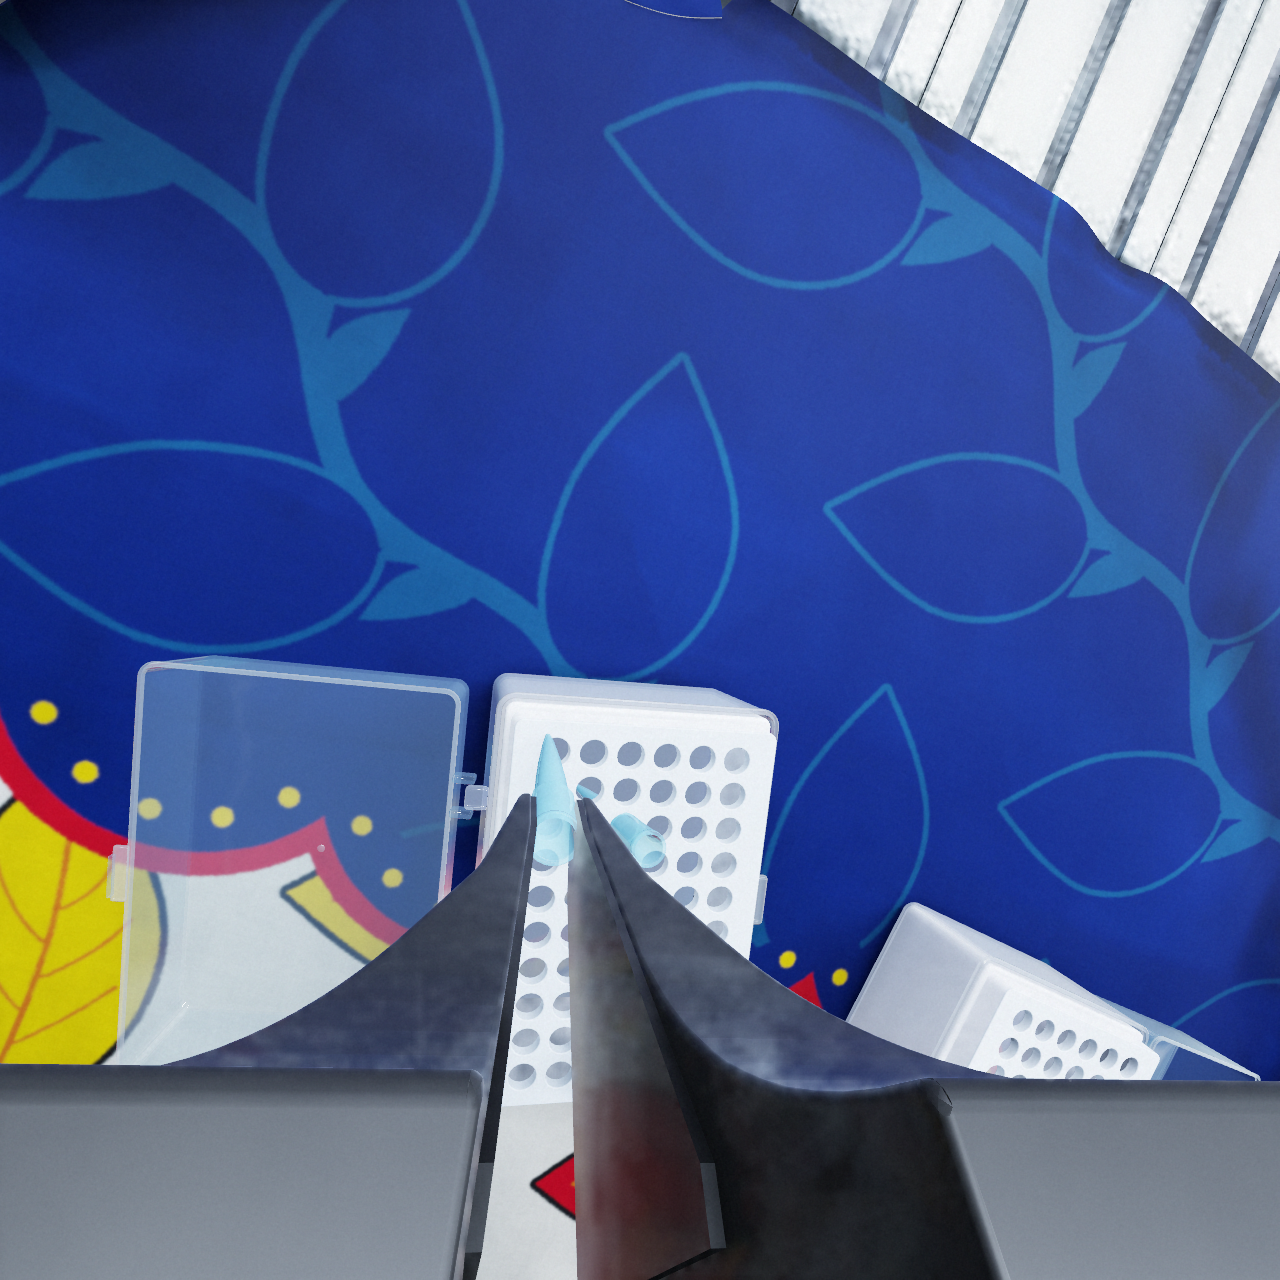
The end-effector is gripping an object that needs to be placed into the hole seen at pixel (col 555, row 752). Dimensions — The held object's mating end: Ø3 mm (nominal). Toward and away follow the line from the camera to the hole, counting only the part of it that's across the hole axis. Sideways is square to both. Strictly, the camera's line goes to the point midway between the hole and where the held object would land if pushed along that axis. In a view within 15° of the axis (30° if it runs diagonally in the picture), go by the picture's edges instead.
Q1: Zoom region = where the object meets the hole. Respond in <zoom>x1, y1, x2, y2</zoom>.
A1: <zoom>480, 670, 600, 790</zoom>
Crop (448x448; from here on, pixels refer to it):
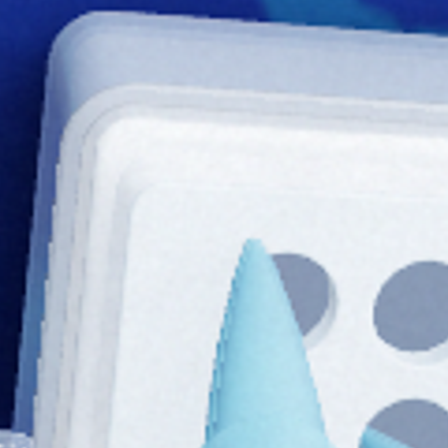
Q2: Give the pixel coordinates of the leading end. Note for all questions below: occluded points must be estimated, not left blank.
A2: (253, 247)
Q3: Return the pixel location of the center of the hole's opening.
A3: (283, 307)
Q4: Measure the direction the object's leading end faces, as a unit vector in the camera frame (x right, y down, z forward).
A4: [-0.14, -0.12, 0.98]
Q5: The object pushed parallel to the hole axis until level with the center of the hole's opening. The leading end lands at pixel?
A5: (251, 242)
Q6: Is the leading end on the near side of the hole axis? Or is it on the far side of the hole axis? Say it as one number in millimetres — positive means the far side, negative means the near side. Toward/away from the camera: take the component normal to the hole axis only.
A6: -5.5
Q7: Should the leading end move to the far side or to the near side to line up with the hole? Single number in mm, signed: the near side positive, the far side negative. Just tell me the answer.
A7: -5.5
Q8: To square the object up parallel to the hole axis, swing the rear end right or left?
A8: right
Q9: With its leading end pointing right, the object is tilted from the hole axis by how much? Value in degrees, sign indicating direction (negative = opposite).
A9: +5.7
